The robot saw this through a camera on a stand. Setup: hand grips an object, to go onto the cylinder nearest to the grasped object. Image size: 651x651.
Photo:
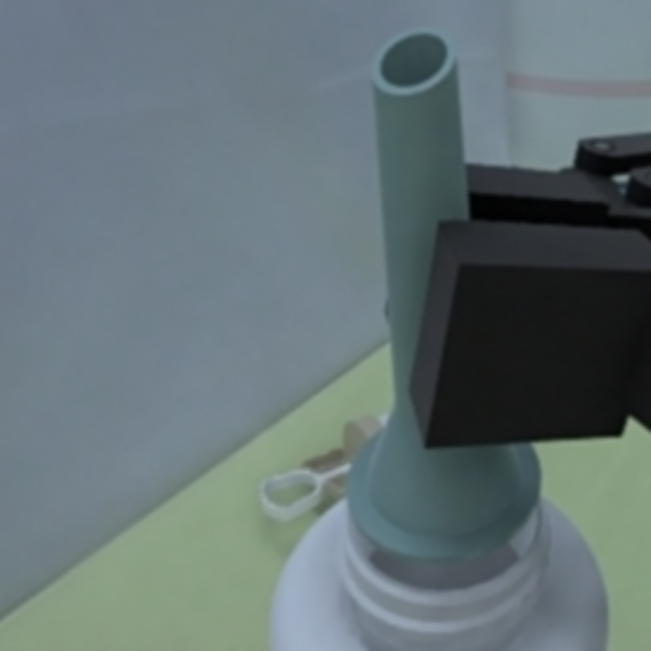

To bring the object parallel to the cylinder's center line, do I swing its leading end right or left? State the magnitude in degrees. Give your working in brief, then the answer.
Leading end at (445, 480)
30 mm back along its center line: (427, 246)
If it were straight, that would be at (446, 242)
The difference has a component of 18.8 px left
At about 11.18 px/mm, that's 18.8 / 11.18 = 1.7 mm
Its tail end leans asin(1.7 / 30) = 3° that way, so its leading end points right
=> Left, 3°

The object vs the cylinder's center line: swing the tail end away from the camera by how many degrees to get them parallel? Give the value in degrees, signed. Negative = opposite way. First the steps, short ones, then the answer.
If it were straight, the object would be seen about 44° from end-on
It's seen about 42° from end-on
Its tail end leans 44 - 42 = 2° closer to the camera, so its leading end points farther from the camera
=> +2

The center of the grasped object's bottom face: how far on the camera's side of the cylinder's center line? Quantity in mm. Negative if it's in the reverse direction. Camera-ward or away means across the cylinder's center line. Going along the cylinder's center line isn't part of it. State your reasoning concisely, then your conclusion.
Leading end at (445, 480), cylinder at (445, 509)
Gap along the axis ≈ 4.7 mm
Pushed straight on, it lands at (444, 509)
Its miss has a component of 0.5 px closer to the camera
Scale that way ≈ 6.76 px/mm
Offset = 0.5 / 6.76 = 0.1 mm
=> +0.1

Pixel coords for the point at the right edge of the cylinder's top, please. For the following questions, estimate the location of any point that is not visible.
(547, 506)

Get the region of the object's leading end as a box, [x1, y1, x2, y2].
[347, 414, 541, 564]

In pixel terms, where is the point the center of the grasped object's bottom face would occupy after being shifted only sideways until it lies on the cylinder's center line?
(446, 480)
